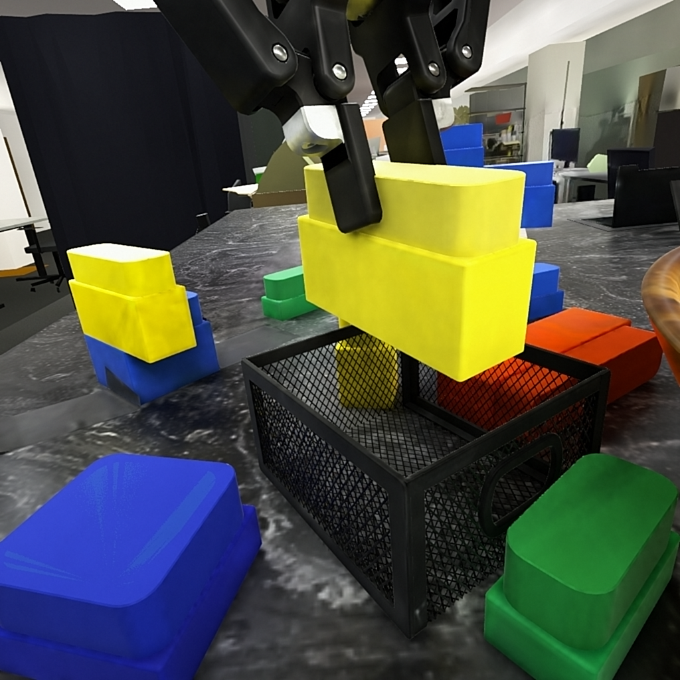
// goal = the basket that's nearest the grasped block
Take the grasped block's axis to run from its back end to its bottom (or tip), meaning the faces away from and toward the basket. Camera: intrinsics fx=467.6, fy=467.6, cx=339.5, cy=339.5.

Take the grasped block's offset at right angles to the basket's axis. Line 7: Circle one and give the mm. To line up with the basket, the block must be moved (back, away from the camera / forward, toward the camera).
Forward, toward the camera, 5.2 mm
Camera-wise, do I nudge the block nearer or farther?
nearer
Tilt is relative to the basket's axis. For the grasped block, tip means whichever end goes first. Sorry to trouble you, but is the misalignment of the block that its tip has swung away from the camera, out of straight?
Yes
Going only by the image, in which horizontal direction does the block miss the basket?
Leftward
